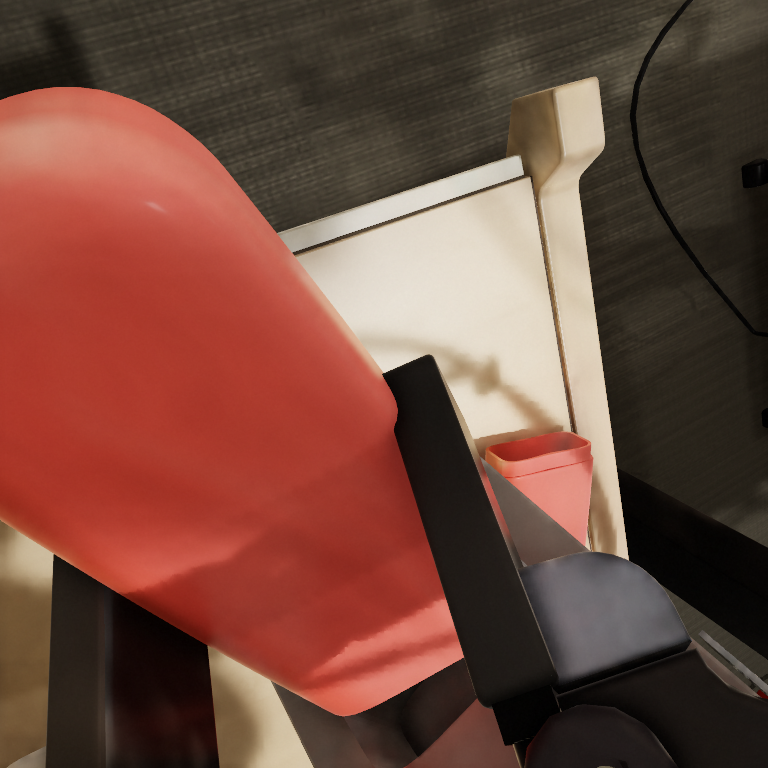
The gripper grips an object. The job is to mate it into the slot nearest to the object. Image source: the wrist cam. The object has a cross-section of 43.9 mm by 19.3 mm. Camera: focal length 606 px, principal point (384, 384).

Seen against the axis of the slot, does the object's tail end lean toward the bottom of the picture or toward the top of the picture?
up
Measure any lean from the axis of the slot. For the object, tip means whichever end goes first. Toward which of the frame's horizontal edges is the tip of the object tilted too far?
Toward the bottom edge
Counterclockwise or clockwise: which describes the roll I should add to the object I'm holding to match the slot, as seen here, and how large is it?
Counterclockwise, 14°.
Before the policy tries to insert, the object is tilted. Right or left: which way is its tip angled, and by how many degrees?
Left, 4 degrees
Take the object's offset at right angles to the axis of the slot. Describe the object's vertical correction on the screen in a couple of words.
Move it down
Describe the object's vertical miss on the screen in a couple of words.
Too far up
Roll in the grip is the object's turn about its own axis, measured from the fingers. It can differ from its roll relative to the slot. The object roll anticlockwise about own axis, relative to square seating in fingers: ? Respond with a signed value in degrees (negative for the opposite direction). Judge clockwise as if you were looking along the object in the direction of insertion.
9
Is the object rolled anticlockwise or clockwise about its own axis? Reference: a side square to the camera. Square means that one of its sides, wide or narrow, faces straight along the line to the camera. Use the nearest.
clockwise
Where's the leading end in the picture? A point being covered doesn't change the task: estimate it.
(417, 626)
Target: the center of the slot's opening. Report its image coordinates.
(442, 649)
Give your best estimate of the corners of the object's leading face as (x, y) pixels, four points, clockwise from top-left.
(308, 636), (491, 531), (540, 615), (334, 731)
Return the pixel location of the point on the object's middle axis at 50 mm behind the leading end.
(292, 510)
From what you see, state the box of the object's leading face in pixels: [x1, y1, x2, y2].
[308, 531, 540, 731]
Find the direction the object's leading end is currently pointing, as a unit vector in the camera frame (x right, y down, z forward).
[0.38, 0.60, 0.70]
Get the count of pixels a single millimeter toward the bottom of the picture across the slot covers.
5.4
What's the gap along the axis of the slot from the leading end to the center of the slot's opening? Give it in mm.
5.2 mm
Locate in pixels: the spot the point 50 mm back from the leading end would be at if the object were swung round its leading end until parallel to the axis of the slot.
(270, 526)
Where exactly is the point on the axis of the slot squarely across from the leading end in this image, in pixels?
(431, 642)
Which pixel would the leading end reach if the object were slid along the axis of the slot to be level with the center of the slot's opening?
(427, 633)
